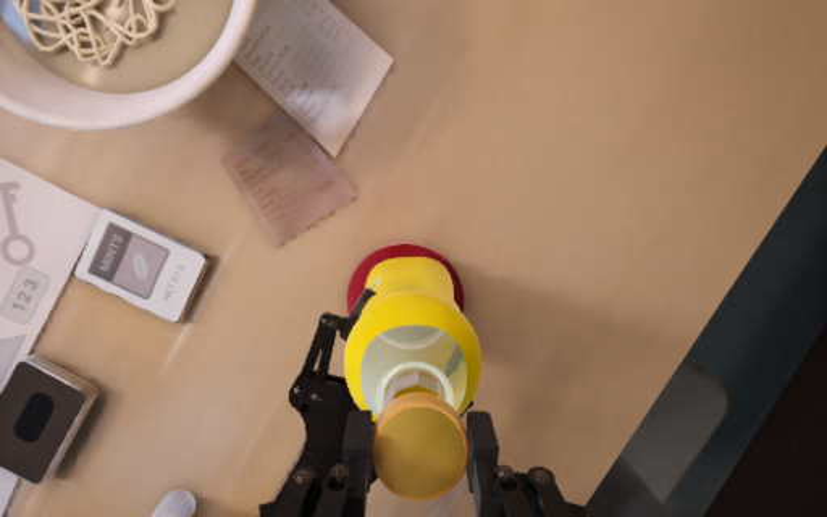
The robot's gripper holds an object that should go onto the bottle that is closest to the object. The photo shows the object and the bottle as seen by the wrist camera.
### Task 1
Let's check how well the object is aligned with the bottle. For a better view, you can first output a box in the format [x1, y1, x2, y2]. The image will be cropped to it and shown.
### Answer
[310, 297, 530, 517]
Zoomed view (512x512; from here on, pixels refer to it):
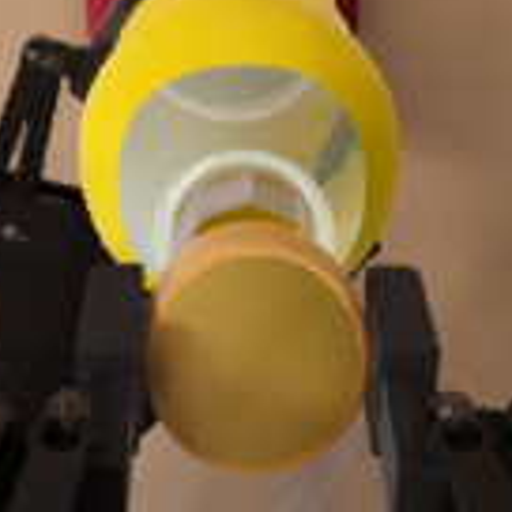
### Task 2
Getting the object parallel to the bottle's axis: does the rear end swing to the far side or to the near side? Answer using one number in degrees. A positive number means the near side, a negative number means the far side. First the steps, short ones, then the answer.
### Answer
If it were straight, the object would be seen about 26° from end-on
It's seen about 13° from end-on
Its rear end leans 26 - 13 = 13° to the near side, so its leading end points to the far side
Answer: -13
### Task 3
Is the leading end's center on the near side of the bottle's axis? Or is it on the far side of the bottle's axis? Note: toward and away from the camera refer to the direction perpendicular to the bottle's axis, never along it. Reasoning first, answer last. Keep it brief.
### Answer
Leading end at [252, 330], bottle at [246, 270]
Gap along the axis ≈ 27.9 mm
Pushed straight on, it lands at [247, 254]
Its miss has a component of 15.6 px to the near side
Scale that way ≈ 5.75 px/mm
Offset = 15.6 / 5.75 = 2.7 mm
Answer: Near side
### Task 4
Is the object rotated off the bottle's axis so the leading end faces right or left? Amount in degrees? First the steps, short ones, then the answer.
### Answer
Leading end at [252, 330]
10 mm back along its center line: [255, 348]
If it were straight, that would be at [254, 363]
The difference has a component of 1.5 px right
At about 7.28 px/mm, that's 1.5 / 7.28 = 0.2 mm
Its rear end leans asin(0.2 / 10) = 1° that way, so its leading end points left
Answer: Left, 1°
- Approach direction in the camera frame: [-0.02, -0.13, 0.99]
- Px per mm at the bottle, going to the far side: 5.7
